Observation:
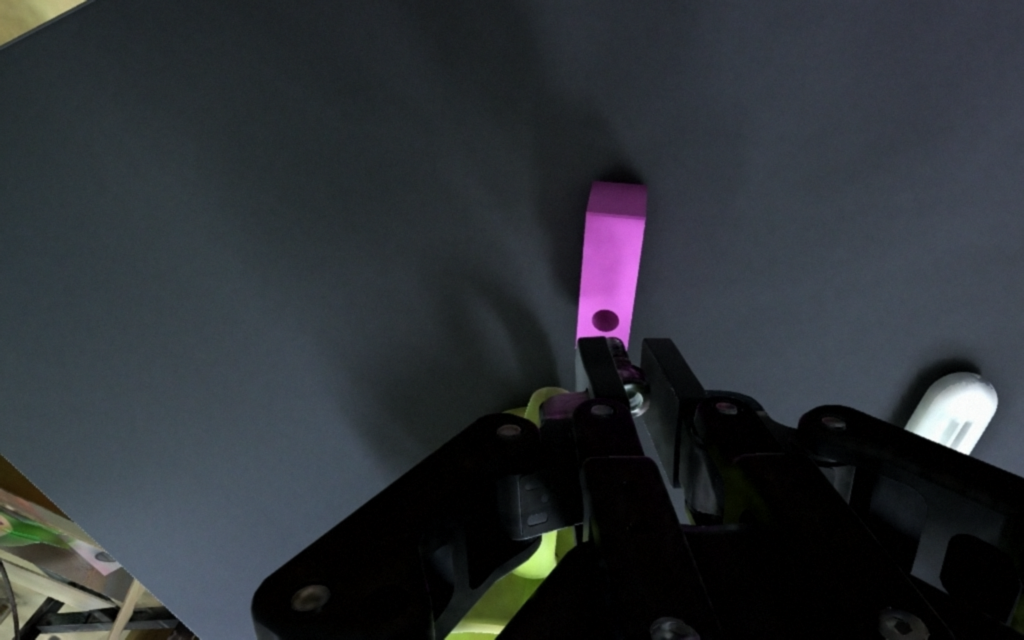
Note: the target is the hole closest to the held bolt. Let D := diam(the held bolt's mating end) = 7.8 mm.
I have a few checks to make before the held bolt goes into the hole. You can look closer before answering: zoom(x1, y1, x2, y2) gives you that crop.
zoom(560, 270, 710, 420)
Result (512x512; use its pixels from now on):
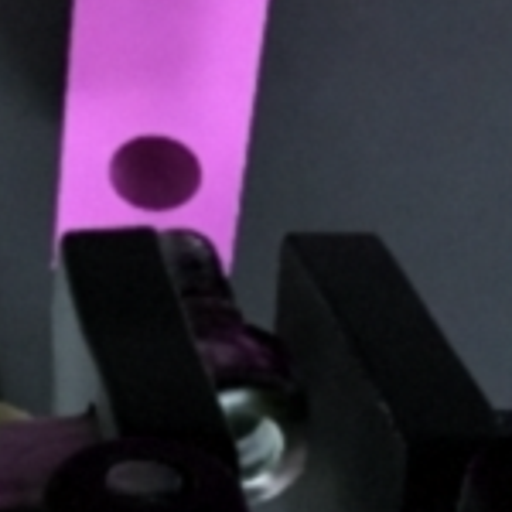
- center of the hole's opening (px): [154, 173]
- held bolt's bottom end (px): [172, 267]
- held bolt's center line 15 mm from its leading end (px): [210, 374]
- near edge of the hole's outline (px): [159, 135]
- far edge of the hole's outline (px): [150, 211]
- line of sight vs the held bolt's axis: 35.9°
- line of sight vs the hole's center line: 35.4°
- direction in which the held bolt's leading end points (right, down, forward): [-0.06, -0.52, 0.85]
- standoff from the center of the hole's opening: 18.5 mm
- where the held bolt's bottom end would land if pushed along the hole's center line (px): [185, 142]
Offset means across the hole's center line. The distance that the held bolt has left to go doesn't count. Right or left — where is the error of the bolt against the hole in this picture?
Right
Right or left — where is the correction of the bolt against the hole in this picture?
Left
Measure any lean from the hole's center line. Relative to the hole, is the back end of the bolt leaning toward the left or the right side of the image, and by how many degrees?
Toward the right side, 14.4 degrees
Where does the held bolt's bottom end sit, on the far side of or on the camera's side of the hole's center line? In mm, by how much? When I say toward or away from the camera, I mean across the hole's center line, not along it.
camera's side, 3.8 mm
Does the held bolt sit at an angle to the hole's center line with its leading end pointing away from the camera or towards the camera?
away
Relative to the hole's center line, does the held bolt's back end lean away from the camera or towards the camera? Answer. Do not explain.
towards
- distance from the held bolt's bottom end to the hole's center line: 4.5 mm
